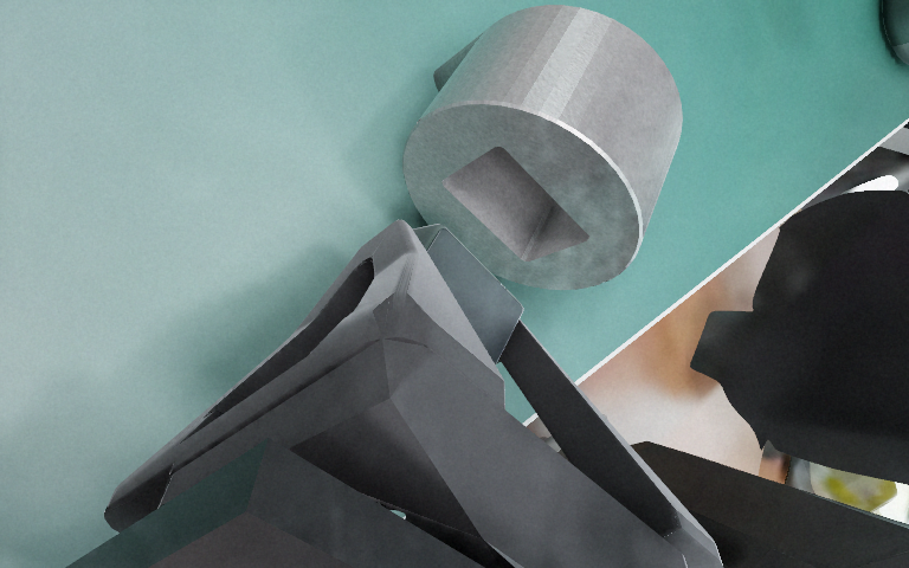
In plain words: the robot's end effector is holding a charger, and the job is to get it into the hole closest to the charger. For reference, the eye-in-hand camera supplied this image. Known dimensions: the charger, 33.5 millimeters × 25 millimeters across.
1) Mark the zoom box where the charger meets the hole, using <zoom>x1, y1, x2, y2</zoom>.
<zoom>340, 20, 650, 330</zoom>
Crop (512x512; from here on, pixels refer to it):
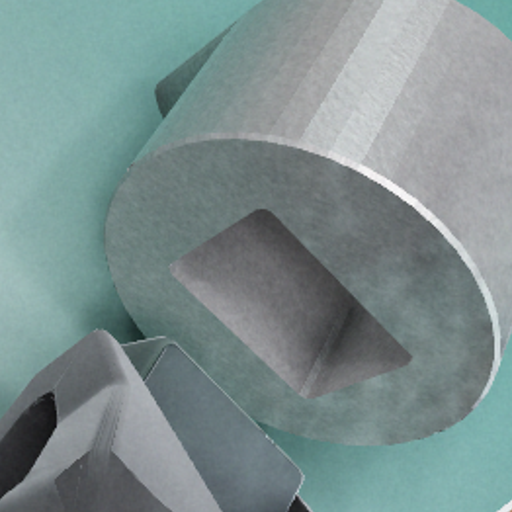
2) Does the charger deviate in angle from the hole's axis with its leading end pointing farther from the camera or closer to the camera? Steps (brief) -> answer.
Leading end at (192, 411)
10 mm back along its center line: (161, 462)
If it were straight, that would be at (164, 461)
The difference has a component of 3.1 px farther from the camera
At about 3.08 px/mm, that's 3.1 / 3.08 = 1.0 mm
Its tail end leans asin(1.0 / 10) = 6° that way, so its leading end points closer to the camera
Final answer: Closer
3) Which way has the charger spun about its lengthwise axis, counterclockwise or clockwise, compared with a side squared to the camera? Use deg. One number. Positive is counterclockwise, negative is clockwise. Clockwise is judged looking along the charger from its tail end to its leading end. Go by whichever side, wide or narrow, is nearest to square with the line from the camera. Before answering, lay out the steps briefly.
Across its leading end, its midline runs from (120, 340) to (257, 475)
Square to the camera, that would run from (100, 356) to (284, 466)
So it's rolled about 30° clockwise
Final answer: -30
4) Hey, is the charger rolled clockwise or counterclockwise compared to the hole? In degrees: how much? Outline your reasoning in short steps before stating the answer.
Across its leading end, its midline runs from (120, 340) to (257, 475)
Matched to the hole, that would run from (112, 343) to (266, 474)
So it's rolled about 8° clockwise
Final answer: Clockwise, 8 deg
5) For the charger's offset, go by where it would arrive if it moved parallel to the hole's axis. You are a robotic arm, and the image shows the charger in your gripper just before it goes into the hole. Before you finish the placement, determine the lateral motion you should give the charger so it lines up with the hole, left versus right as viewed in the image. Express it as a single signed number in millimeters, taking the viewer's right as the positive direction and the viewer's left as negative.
+5.6 mm
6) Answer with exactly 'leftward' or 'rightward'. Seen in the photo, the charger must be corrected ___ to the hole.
rightward
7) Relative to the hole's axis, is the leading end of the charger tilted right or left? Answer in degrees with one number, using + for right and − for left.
1
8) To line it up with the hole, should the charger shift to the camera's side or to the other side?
the camera's side
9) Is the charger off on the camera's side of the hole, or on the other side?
the other side
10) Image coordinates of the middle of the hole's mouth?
(287, 313)
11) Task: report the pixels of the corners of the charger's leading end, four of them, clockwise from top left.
(76, 350), (170, 329), (311, 474), (209, 476)
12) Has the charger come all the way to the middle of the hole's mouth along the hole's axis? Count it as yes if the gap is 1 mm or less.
No
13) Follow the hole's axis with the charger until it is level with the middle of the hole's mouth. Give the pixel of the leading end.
(243, 321)
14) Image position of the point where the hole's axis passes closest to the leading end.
(237, 406)
